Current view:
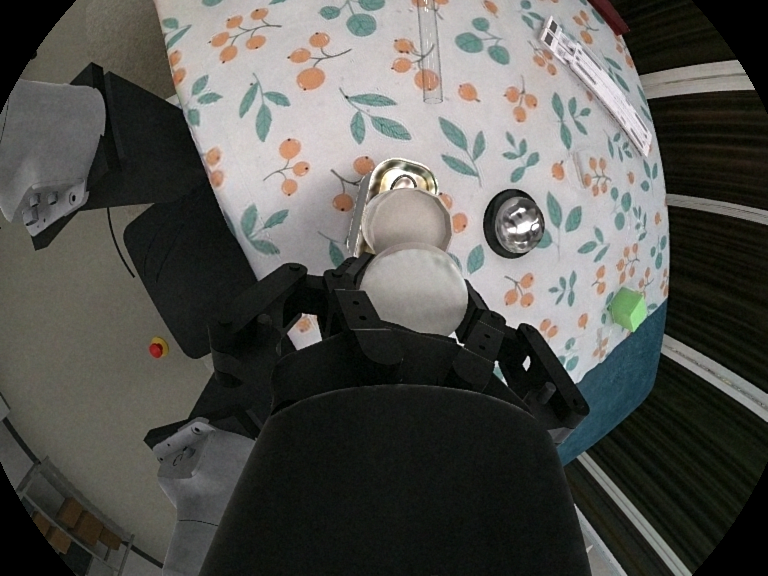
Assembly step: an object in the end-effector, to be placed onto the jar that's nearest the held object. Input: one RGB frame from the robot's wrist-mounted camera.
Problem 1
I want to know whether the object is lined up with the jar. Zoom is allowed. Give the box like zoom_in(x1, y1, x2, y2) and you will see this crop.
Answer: zoom_in(230, 150, 580, 500)
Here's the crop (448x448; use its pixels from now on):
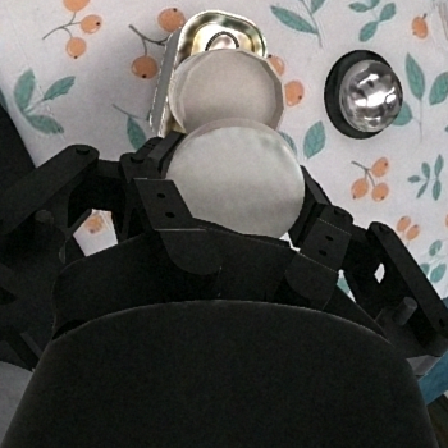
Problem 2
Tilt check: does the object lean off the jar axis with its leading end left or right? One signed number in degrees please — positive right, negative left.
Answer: 14
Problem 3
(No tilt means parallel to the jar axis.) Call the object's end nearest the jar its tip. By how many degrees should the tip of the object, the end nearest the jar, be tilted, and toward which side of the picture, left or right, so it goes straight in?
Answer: 14° to the left
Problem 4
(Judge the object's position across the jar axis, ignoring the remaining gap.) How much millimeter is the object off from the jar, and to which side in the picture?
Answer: 4 mm to the left
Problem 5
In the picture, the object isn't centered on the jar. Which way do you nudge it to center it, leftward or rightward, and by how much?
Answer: Rightward, 4 mm
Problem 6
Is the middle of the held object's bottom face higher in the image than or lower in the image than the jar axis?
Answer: lower
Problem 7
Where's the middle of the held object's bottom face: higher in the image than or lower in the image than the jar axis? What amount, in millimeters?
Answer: lower, 31 mm
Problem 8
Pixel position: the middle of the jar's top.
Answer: (235, 103)
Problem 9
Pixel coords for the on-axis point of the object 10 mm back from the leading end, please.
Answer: (234, 193)
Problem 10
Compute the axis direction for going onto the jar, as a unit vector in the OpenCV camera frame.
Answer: [-0.17, -0.29, 0.94]
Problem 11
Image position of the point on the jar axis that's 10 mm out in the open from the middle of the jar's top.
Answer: (242, 105)
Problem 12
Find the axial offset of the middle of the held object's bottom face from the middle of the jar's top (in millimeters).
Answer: 14 mm
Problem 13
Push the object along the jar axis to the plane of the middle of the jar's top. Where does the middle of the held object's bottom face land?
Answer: (225, 173)
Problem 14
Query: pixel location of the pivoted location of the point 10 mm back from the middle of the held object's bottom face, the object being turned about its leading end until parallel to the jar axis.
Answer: (240, 190)
